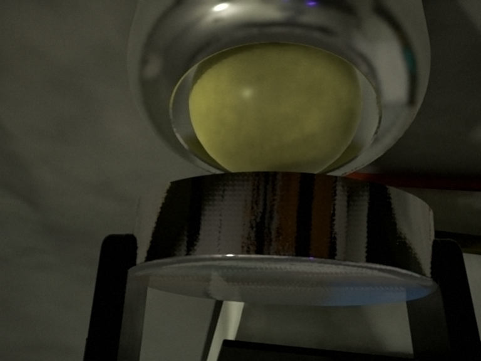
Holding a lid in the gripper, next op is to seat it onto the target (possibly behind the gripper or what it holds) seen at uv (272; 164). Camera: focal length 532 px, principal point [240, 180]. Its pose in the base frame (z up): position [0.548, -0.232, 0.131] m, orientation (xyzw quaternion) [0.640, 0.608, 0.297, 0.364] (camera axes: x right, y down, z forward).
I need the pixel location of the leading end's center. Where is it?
[280, 220]
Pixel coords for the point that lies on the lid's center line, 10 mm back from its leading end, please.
[279, 265]
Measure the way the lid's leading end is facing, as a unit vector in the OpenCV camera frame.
[0.05, -0.95, 0.32]
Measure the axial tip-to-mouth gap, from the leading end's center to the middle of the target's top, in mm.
12.6
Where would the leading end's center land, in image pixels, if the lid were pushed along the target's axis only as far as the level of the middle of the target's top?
[281, 173]
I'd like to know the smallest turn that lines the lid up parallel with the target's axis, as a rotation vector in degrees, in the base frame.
[-1, -15, 0]
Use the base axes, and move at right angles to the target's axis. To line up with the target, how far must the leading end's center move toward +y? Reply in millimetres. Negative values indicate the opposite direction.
-2.0
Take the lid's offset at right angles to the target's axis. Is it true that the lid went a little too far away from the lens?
Yes
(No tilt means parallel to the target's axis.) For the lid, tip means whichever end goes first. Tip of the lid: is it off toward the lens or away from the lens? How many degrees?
Toward the lens, 15°
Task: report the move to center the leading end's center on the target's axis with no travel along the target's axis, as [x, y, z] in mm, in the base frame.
[-3.7, -2.0, 0.0]
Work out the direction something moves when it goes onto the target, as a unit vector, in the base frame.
[0.00, 0.00, -1.00]
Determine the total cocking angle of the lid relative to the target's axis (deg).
15
